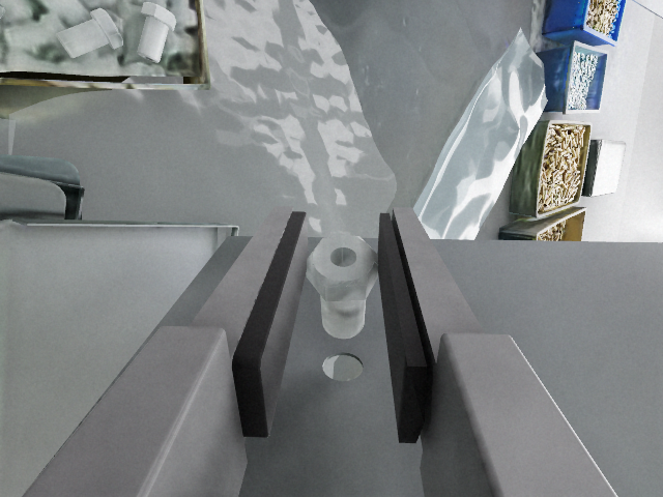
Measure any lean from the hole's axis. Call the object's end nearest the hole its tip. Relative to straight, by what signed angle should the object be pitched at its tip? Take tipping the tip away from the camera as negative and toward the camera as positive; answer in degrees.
+21°
